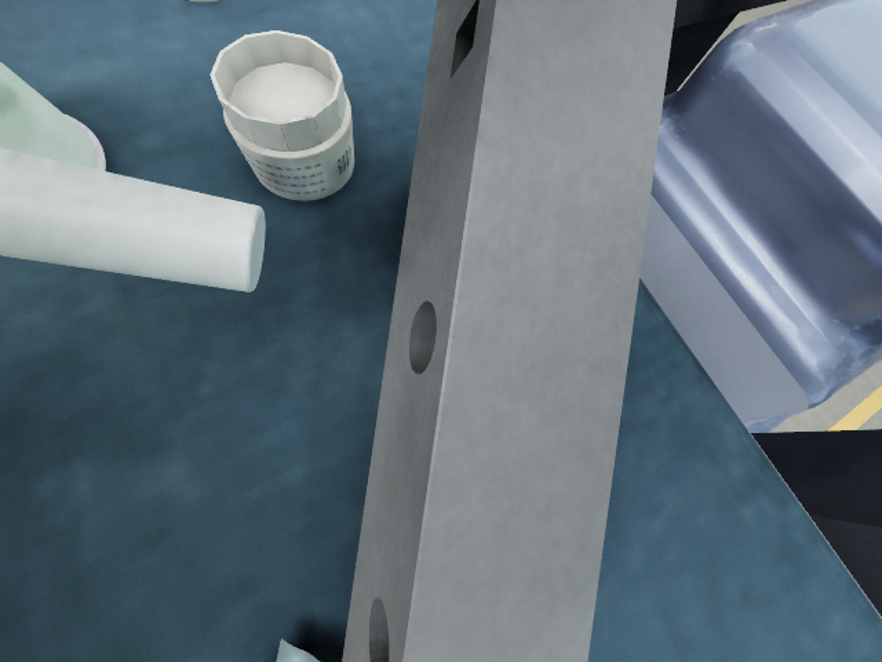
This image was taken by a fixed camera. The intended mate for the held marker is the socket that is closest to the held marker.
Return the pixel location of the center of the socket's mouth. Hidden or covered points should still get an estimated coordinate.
[421, 337]

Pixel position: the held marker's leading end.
[258, 250]

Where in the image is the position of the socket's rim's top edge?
[427, 300]

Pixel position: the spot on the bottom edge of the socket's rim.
[415, 373]

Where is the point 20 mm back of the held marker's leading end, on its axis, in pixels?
[119, 224]

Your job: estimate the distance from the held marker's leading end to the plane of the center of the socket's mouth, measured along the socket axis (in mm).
34.6

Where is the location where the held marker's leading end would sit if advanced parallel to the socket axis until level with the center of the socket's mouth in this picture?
[436, 286]

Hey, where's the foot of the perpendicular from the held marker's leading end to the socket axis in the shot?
[251, 314]

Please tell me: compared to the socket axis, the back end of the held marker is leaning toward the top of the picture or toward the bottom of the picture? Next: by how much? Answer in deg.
1 degree down

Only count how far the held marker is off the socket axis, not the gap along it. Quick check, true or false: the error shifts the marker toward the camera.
True

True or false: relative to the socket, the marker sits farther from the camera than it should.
False

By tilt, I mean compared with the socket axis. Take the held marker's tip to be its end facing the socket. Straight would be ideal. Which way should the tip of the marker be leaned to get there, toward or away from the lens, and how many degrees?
Away from the lens, 3°

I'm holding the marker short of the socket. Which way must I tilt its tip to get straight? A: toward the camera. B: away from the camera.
B

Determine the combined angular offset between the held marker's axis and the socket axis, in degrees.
3

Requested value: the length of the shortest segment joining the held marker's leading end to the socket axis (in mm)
12.3
